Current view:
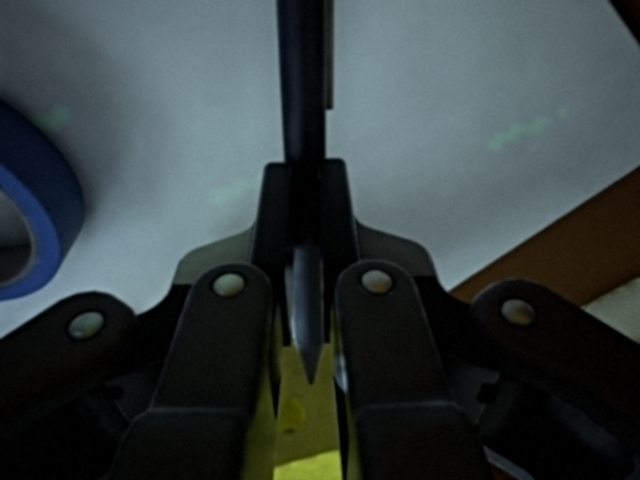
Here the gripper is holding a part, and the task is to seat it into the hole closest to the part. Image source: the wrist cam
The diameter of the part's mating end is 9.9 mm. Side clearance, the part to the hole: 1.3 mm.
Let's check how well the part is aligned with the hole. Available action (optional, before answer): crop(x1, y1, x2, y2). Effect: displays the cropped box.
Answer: crop(220, 280, 420, 480)
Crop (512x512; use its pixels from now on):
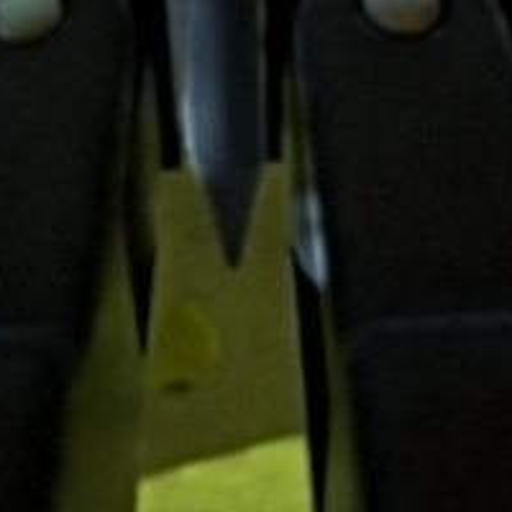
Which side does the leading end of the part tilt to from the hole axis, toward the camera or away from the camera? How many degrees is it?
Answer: Toward, 13.8 deg
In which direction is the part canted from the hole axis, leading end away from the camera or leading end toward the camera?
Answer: Toward
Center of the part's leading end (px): (233, 260)
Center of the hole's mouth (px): (170, 345)
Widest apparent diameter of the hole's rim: 95 px
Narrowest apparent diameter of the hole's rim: 89 px
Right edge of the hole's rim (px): (217, 340)
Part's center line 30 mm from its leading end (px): (228, 69)
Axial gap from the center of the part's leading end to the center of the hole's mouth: 19 mm
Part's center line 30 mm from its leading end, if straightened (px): (229, 118)
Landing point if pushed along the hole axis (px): (235, 330)
